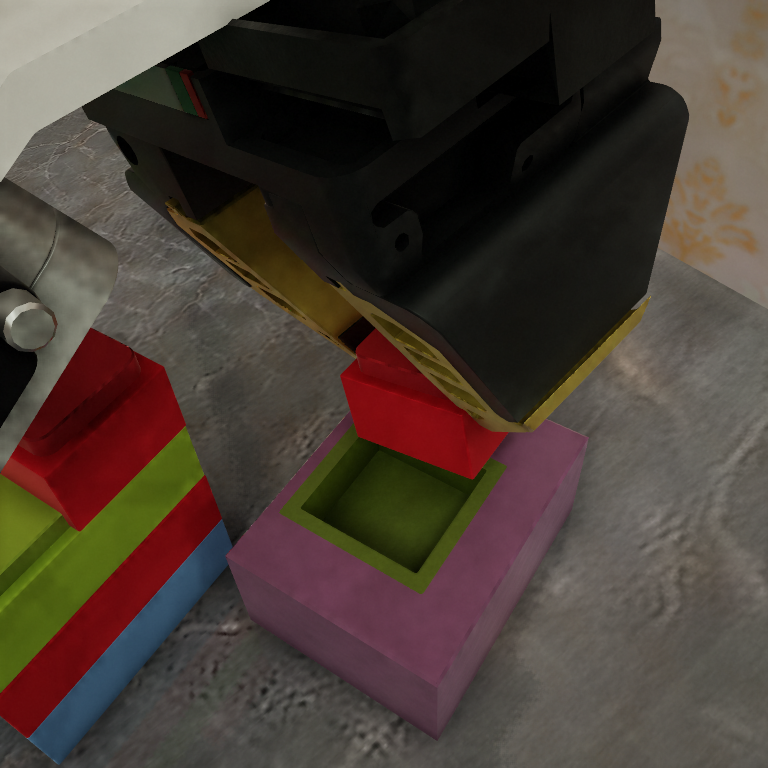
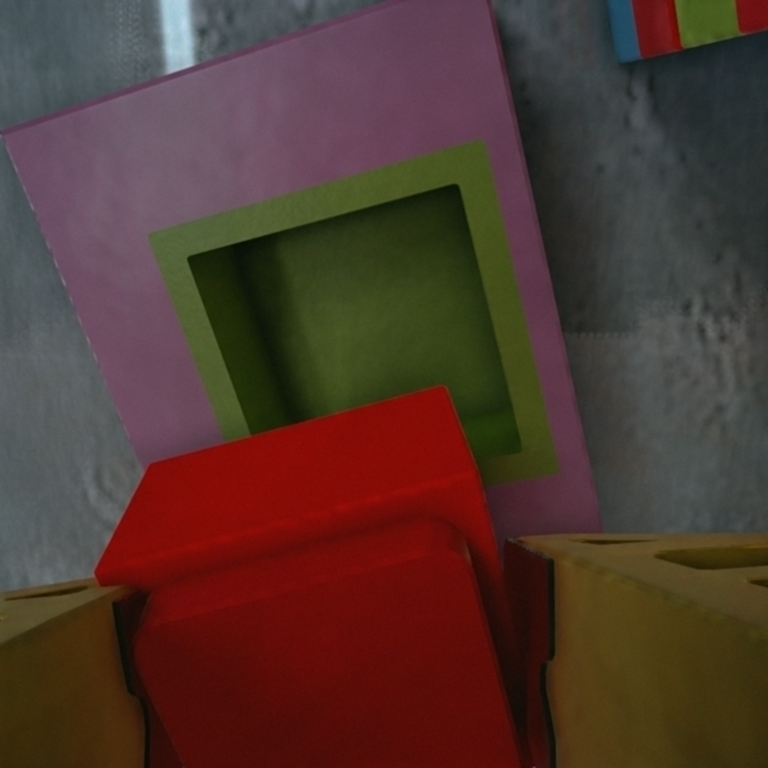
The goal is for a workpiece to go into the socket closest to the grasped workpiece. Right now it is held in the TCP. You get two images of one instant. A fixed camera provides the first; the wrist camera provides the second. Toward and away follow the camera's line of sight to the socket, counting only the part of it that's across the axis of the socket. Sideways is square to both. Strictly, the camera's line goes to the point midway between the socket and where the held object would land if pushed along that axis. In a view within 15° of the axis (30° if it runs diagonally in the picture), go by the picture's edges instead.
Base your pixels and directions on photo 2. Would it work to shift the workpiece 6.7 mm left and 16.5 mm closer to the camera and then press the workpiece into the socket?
Not yet. Swing the workpiece's rear end 10° left and 5° farther from the camera, pivoting on its leading end. Then make that move, and guide it straight in.

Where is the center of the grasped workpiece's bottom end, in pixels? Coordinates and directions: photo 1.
x=449, y=412

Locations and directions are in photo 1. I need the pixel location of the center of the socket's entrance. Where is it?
x=394, y=489

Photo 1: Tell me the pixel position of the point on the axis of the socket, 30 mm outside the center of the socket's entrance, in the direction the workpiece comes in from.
x=388, y=409

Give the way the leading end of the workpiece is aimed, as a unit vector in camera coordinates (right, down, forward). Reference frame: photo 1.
[0.19, 0.75, 0.64]

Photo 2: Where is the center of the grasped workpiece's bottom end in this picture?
x=338, y=551

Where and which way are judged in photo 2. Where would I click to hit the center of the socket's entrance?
x=357, y=355

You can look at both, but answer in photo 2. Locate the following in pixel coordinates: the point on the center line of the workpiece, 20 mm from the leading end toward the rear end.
x=338, y=683

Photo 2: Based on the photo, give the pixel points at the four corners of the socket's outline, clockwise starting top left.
x=185, y=256, x=458, y=182, x=523, y=452, x=273, y=498

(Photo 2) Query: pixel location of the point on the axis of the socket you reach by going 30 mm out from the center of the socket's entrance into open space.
x=291, y=476

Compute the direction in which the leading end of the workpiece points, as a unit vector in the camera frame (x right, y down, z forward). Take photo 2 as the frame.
[-0.06, -0.35, 0.93]

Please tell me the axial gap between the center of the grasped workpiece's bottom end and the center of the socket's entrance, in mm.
13.6 mm

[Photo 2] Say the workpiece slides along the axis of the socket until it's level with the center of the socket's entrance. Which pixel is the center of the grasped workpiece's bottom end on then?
x=359, y=490

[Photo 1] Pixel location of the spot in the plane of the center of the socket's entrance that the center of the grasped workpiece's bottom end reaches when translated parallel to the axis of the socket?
x=448, y=447

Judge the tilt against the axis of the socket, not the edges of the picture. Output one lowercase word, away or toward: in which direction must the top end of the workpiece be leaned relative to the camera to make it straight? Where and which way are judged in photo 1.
toward
